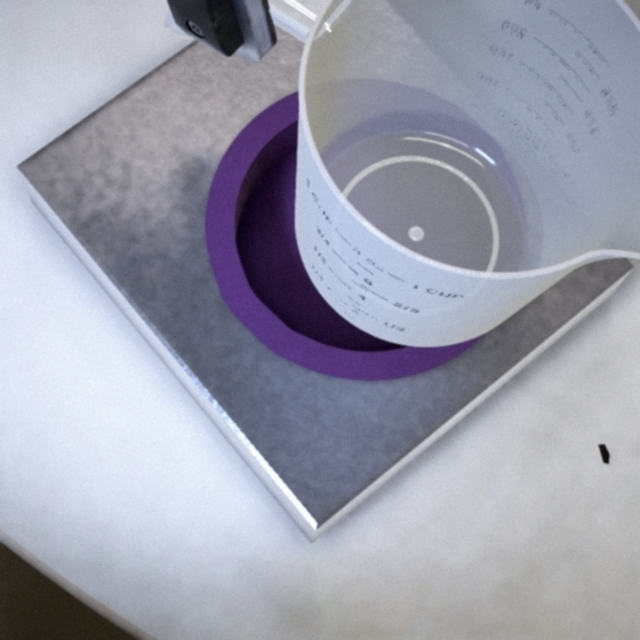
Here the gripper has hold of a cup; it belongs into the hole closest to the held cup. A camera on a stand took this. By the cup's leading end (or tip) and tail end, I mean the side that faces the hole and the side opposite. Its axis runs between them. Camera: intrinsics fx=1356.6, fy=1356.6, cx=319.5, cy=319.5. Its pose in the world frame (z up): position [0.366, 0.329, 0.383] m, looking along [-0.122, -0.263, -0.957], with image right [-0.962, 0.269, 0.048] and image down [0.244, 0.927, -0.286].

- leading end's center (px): [415, 234]
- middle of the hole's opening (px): [366, 223]
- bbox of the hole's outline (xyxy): [234, 104, 497, 351]
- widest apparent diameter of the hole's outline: 264 px
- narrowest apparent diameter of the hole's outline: 245 px
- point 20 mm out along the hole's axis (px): [372, 197]
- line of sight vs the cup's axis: 23°
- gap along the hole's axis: 5.7 mm
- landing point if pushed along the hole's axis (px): [413, 241]
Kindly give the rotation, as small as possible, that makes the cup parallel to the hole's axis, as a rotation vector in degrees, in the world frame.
[1, 4, 0]
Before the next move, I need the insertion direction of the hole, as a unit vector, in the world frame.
[0.00, 0.00, -1.00]
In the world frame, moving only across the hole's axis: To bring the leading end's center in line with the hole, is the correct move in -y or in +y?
-y
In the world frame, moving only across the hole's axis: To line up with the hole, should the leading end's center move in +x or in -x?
+x
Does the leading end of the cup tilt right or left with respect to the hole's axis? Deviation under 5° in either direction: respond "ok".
ok
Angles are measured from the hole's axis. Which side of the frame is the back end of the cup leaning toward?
Right
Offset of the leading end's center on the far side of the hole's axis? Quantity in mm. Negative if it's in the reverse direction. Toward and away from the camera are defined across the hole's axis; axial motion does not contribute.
-1.4
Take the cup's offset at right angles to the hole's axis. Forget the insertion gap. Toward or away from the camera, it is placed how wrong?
Too much toward the camera
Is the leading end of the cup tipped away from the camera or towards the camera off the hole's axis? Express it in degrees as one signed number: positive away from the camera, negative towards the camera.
-1
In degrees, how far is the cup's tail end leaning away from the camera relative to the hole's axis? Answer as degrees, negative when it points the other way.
1
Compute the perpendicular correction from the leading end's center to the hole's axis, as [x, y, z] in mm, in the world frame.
[11.3, -8.5, 0.0]
